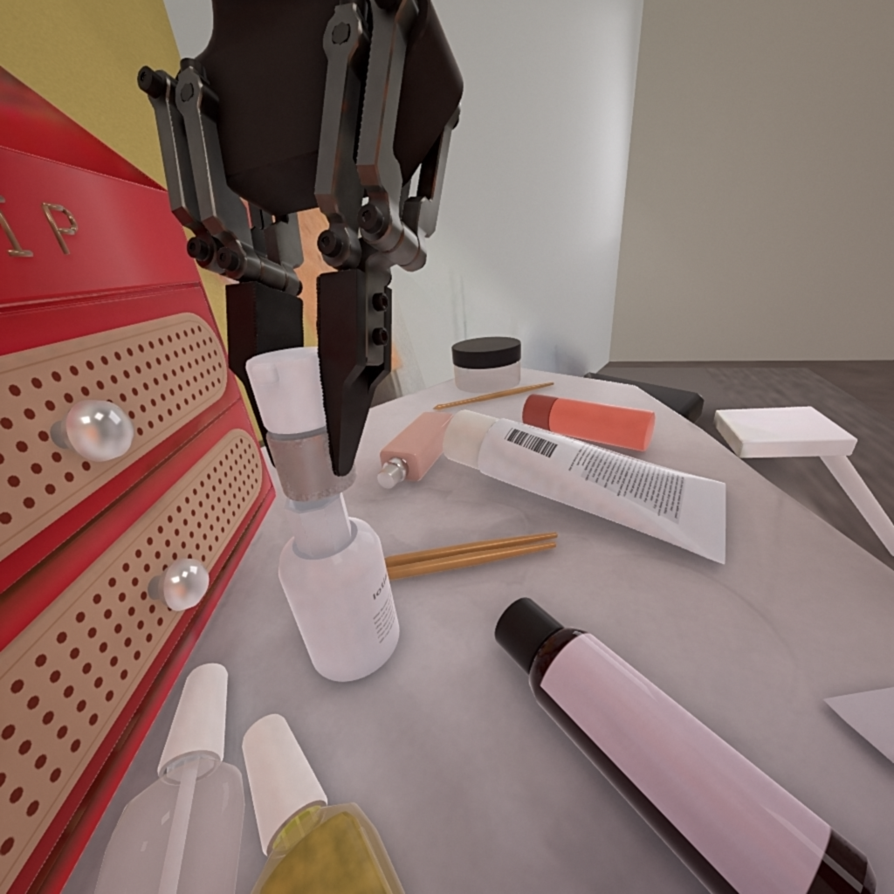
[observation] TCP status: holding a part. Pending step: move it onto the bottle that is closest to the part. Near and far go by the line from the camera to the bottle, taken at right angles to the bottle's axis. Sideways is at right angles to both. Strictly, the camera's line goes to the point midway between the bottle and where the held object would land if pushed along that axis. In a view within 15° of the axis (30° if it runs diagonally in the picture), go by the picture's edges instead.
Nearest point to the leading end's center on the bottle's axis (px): (309, 484)
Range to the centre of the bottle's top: 14.4 cm
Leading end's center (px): (321, 483)
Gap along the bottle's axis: 4.9 mm
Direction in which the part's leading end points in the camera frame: [0.10, 0.91, 0.41]
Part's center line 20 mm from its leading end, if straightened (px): (307, 431)

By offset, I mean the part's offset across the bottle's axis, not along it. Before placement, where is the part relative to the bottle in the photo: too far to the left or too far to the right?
It's too far to the right.
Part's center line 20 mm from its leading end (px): (307, 430)
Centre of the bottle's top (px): (313, 496)
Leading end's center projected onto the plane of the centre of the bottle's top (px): (325, 495)
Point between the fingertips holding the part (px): (311, 474)
